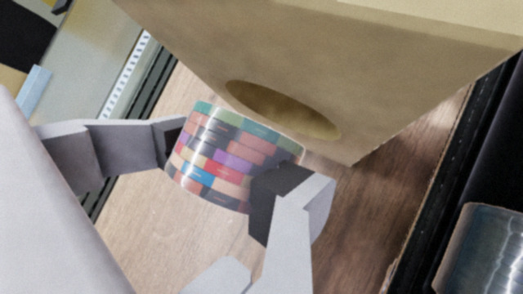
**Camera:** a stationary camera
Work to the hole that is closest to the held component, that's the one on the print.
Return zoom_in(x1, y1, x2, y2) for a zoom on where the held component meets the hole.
zoom_in(140, 0, 400, 260)
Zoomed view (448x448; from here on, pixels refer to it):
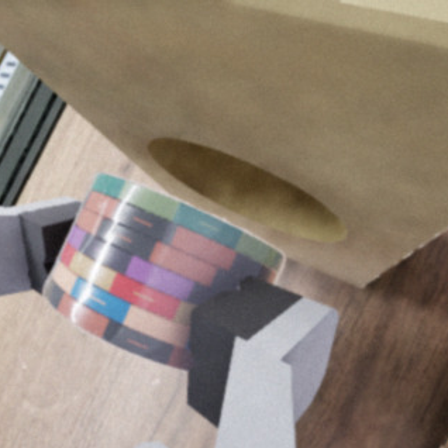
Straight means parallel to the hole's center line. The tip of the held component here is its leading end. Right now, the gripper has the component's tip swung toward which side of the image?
Left
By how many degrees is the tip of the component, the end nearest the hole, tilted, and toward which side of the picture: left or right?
2° to the left
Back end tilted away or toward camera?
away
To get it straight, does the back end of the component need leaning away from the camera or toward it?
Toward the camera
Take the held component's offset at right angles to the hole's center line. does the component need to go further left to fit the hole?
no
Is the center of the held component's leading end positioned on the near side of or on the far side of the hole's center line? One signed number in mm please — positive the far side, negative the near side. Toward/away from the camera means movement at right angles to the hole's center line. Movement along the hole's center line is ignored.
1.6
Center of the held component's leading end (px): (193, 215)
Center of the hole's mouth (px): (244, 196)
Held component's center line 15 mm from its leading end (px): (164, 282)
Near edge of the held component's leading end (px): (192, 201)
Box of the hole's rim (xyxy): [147, 138, 347, 241]
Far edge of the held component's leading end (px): (194, 223)
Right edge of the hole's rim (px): (339, 241)
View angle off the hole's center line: 77°
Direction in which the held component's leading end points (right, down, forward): [0.40, -0.92, 0.01]
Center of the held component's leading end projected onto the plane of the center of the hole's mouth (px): (209, 181)
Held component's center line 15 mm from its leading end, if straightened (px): (162, 282)
